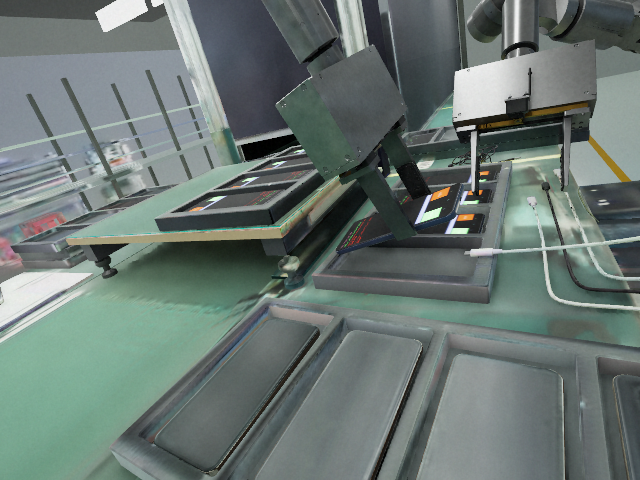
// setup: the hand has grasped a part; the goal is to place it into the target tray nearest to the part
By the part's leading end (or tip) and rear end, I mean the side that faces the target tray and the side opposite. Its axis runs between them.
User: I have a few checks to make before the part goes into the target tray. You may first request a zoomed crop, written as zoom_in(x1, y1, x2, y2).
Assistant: zoom_in(240, 100, 560, 420)
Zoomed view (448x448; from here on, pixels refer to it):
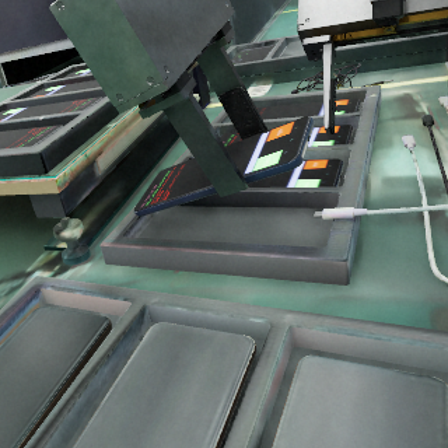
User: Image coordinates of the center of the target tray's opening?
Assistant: (228, 214)
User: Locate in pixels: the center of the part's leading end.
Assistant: (220, 173)
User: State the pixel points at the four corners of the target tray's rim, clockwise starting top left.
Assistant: (160, 192), (341, 191), (326, 247), (121, 236)
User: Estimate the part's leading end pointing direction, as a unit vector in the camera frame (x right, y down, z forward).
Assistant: [0.55, 0.78, 0.29]
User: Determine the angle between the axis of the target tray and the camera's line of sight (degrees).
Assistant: 62°
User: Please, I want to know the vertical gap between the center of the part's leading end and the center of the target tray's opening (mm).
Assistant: 39.6 mm
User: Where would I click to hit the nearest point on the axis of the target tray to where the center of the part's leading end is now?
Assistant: (221, 174)
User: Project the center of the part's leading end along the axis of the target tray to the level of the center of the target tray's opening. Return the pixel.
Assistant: (227, 213)
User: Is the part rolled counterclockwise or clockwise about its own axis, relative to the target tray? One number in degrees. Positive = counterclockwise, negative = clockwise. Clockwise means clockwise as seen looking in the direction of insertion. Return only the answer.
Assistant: -1
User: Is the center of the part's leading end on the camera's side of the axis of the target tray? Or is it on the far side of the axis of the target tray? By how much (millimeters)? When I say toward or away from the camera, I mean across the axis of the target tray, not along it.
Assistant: Unclear from this view: somewhere between 7.0 mm to the camera's side and 4.0 mm to the far side. A closer look or another angle would help.
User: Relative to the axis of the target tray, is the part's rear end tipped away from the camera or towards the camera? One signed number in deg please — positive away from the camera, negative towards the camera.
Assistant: 0
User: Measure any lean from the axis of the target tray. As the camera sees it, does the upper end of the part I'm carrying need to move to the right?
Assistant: Yes
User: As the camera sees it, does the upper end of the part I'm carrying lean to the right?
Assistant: No
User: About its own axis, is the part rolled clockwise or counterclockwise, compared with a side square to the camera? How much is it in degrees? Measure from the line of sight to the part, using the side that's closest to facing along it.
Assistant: clockwise, 30°
